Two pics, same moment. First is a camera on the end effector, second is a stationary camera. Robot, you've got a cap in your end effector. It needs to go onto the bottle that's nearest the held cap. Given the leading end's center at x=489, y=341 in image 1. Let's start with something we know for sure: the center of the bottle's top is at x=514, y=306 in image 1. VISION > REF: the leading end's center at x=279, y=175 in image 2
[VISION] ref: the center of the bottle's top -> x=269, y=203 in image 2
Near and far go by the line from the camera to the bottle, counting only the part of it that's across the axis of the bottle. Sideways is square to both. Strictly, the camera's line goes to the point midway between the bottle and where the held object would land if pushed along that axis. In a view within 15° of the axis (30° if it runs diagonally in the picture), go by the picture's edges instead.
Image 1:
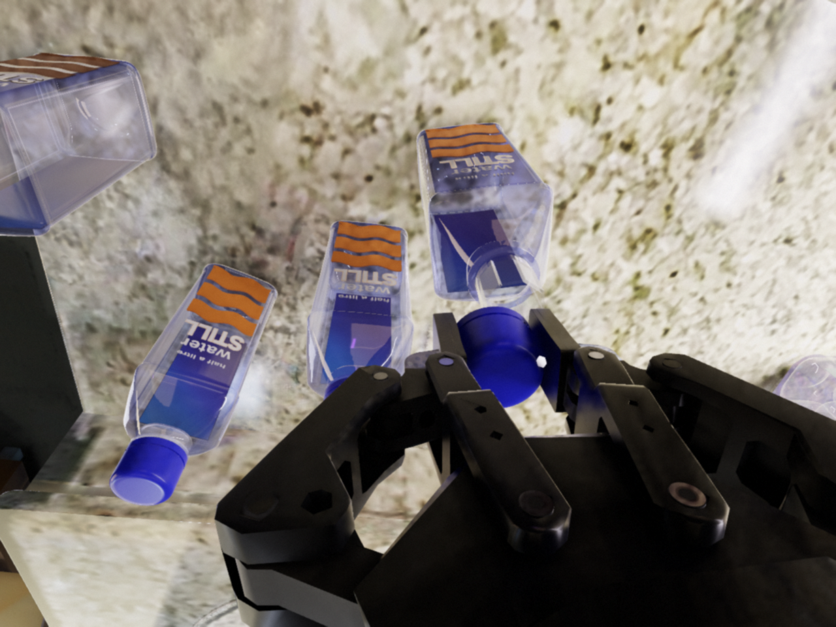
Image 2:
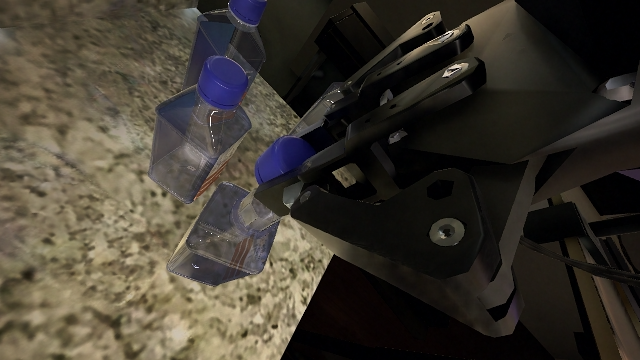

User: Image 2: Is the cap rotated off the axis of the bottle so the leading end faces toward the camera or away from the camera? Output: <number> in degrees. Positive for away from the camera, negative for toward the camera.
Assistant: -1.0
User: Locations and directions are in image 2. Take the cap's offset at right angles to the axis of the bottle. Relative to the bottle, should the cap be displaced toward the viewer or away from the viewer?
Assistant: Toward the viewer
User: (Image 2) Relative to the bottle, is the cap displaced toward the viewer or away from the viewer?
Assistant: Away from the viewer
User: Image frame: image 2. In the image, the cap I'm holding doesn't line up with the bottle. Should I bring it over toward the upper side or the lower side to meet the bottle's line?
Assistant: lower
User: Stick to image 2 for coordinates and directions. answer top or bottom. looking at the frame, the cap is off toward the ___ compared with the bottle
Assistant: top
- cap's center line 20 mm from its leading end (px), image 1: x=499, y=375
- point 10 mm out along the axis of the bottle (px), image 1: x=520, y=321
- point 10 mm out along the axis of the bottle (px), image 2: x=276, y=197
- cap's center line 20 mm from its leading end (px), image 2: x=297, y=160
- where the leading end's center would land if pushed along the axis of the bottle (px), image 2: x=269, y=184
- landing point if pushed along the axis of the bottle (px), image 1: x=483, y=319
